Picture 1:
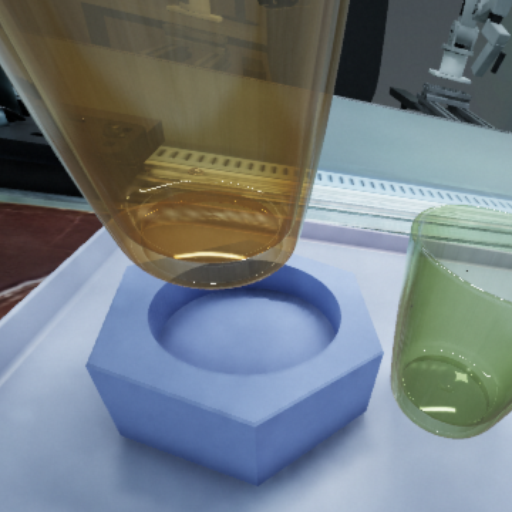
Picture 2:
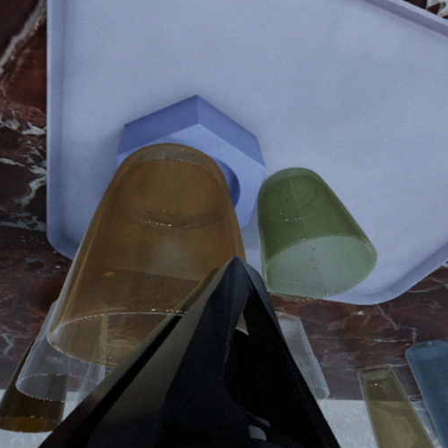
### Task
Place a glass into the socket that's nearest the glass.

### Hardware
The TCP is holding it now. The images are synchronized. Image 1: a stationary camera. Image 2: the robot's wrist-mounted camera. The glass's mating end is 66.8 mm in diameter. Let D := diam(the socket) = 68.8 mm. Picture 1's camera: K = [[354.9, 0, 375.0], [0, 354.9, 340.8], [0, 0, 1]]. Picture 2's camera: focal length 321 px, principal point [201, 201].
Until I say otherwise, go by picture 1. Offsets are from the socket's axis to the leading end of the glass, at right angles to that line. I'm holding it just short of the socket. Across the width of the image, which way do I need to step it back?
To the right.
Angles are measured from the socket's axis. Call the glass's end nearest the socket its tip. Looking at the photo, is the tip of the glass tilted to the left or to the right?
To the right.
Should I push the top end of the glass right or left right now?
Right
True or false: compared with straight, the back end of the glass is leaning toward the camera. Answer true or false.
true
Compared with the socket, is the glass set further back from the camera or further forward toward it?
Further back
